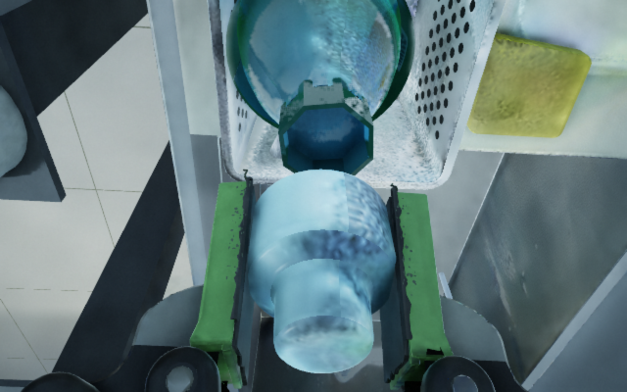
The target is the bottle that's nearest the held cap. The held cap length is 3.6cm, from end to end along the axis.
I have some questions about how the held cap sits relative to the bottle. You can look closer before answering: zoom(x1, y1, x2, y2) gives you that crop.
zoom(80, 0, 450, 370)
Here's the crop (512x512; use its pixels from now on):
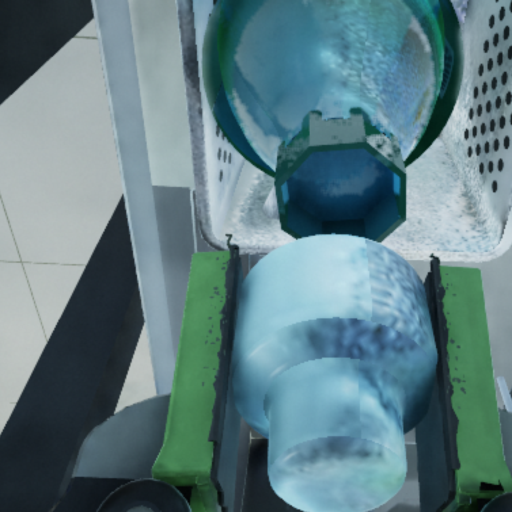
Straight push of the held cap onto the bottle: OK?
Not yet. Move the held cap 3 mm right and 7 mm toward the camera. Then push it straight on.
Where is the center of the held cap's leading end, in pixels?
[331, 308]
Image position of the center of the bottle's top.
[341, 202]
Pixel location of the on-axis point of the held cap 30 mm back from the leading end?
[336, 446]
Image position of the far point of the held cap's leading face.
[336, 371]
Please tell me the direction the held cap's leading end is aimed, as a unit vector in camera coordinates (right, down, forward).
[-0.01, -0.61, 0.79]
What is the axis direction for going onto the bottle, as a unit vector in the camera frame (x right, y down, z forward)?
[-0.01, -0.63, 0.78]
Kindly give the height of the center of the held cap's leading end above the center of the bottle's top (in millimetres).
25 mm
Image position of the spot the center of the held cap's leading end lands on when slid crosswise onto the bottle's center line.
[347, 278]
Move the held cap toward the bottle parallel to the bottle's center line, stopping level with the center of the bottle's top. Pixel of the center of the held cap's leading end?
[329, 230]
